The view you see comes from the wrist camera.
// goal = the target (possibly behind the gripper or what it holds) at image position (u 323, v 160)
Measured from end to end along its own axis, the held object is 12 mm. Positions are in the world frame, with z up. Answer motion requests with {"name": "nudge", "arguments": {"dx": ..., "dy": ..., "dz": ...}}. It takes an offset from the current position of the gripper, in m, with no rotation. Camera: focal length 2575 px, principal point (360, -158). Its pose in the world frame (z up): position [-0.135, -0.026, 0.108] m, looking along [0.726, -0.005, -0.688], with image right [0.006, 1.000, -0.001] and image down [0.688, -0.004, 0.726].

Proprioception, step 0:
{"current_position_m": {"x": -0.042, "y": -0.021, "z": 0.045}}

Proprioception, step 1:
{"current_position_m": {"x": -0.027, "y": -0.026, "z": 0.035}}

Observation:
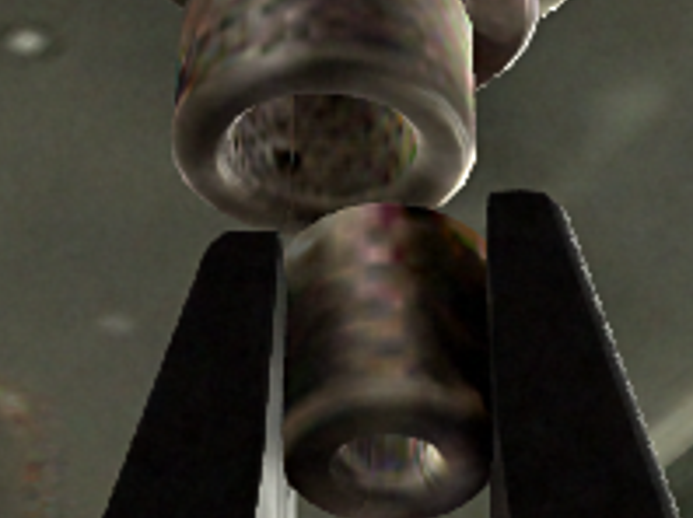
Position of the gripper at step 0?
{"x": -0.042, "y": -0.021, "z": 0.045}
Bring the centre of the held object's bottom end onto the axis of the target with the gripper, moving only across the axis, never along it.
{"name": "nudge", "arguments": {"dx": -0.002, "dy": -0.003, "dz": 0.000}}
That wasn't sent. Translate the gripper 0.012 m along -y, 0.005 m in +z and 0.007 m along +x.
{"name": "nudge", "arguments": {"dx": 0.007, "dy": -0.012, "dz": 0.005}}
